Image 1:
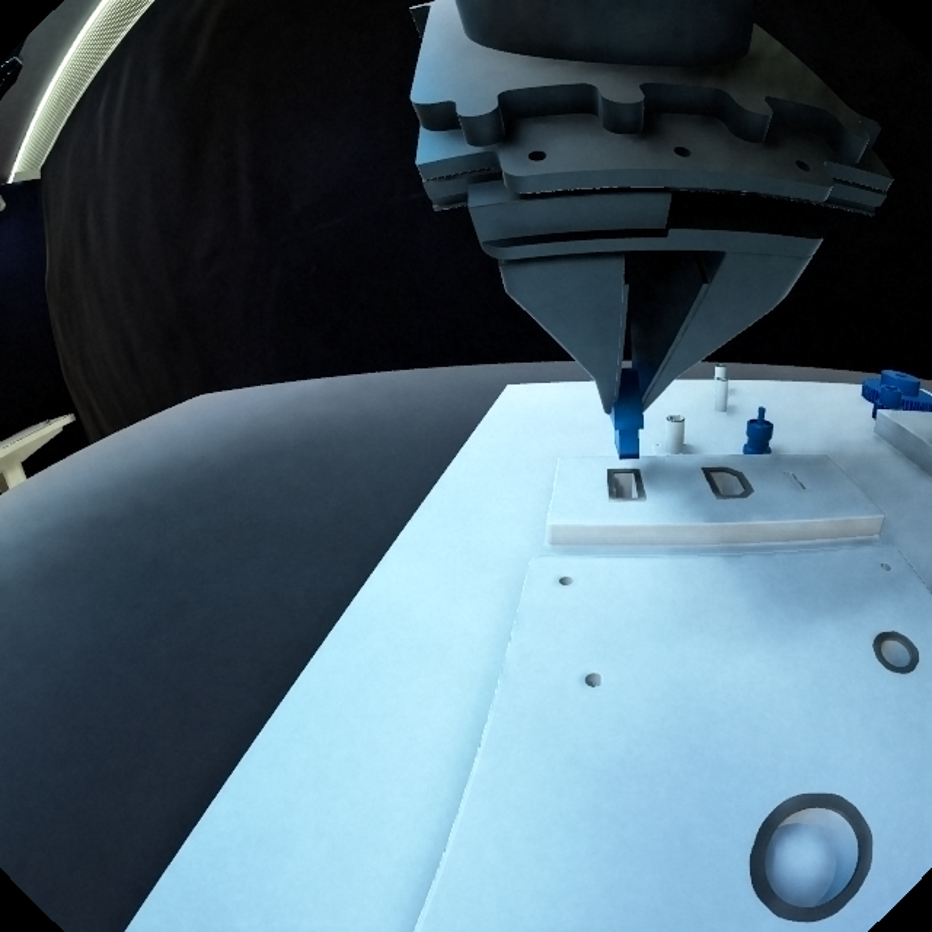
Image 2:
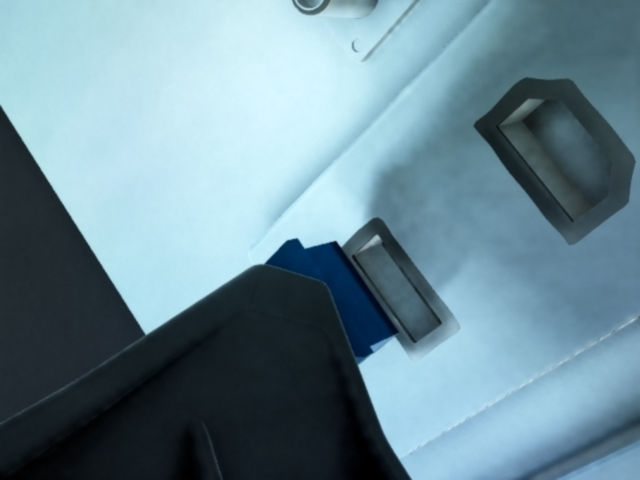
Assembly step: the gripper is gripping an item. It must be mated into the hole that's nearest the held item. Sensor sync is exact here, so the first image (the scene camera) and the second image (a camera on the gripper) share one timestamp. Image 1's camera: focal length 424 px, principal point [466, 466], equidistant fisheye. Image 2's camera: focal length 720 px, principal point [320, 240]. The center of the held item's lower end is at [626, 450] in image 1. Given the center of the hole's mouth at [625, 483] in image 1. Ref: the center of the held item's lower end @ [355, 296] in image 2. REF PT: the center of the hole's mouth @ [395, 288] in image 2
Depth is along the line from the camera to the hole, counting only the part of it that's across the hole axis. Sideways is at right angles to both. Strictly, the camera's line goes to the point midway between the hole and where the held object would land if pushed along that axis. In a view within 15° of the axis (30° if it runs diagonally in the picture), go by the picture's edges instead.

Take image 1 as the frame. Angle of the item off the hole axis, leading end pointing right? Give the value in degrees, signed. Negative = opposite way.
2

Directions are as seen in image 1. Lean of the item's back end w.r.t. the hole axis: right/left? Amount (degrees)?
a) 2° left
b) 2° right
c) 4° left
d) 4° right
a

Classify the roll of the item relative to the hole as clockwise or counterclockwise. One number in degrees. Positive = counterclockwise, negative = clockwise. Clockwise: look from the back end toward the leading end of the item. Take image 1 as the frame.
2

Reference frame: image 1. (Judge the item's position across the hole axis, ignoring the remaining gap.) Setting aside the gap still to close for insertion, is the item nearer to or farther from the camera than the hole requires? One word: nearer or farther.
farther

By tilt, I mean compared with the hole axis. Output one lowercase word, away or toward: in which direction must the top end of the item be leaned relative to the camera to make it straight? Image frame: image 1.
toward

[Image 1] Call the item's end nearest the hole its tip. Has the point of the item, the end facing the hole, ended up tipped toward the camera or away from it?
Toward the camera

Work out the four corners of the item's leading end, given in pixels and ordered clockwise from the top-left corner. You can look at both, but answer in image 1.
[614, 442], [631, 442], [639, 458], [619, 459]

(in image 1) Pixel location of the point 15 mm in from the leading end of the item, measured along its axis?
[624, 405]

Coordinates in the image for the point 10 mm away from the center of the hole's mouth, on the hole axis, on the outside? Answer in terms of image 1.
[626, 456]

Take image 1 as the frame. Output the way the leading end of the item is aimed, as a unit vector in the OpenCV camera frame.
[0.13, 0.94, 0.31]

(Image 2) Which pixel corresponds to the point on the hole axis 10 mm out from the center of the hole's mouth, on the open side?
[366, 304]

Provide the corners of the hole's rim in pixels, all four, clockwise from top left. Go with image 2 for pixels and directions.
[350, 255], [377, 232], [443, 323], [413, 344]

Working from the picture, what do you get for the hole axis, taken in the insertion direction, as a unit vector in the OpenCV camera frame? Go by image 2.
[0.57, -0.21, 0.79]

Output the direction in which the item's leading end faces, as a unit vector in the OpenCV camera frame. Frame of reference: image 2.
[0.63, -0.15, 0.76]

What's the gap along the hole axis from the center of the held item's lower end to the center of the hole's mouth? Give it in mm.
11.3 mm

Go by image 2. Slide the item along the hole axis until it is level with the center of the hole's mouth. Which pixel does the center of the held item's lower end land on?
[389, 278]

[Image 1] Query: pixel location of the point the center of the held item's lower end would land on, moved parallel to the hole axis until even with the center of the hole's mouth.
[625, 480]
